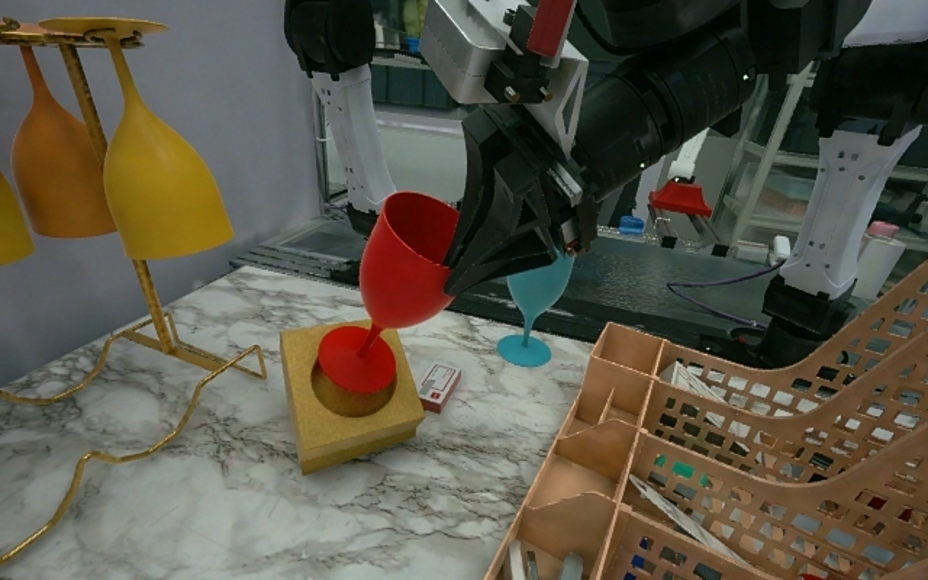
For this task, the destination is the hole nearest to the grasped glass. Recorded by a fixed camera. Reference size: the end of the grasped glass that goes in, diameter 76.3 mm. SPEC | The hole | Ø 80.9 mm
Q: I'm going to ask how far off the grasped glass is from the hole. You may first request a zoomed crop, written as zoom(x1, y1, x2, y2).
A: zoom(210, 140, 490, 420)
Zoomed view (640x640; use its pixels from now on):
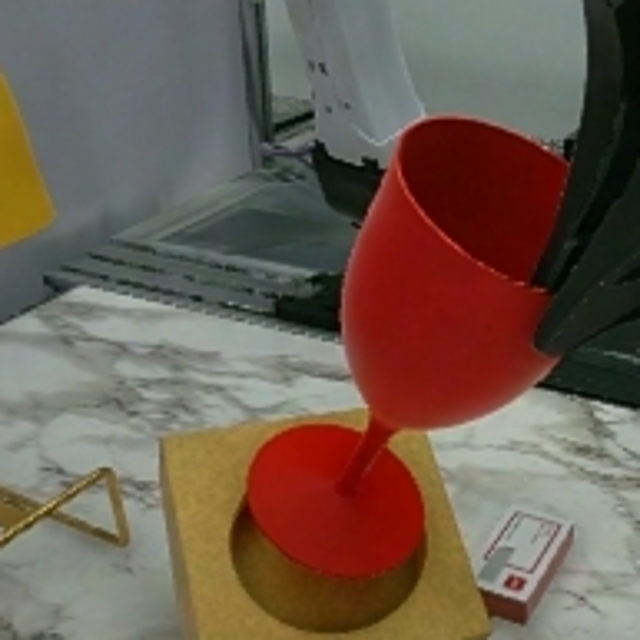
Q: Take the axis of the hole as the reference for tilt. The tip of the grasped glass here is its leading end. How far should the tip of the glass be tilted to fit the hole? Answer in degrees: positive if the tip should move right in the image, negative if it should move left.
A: +6°
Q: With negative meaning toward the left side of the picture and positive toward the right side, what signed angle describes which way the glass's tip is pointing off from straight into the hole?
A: -6°
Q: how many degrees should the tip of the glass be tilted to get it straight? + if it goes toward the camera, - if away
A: -12°
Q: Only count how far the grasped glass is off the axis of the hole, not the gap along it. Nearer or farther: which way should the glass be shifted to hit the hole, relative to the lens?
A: Nearer
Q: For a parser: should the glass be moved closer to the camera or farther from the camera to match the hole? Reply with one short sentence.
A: It should be moved closer to the camera.
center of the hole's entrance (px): (332, 538)
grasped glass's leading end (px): (338, 498)
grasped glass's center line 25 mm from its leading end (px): (360, 462)
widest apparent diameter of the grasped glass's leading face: 185 px
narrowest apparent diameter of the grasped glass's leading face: 145 px
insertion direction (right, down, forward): [-0.36, 0.56, 0.74]
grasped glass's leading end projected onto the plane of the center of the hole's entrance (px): (333, 509)
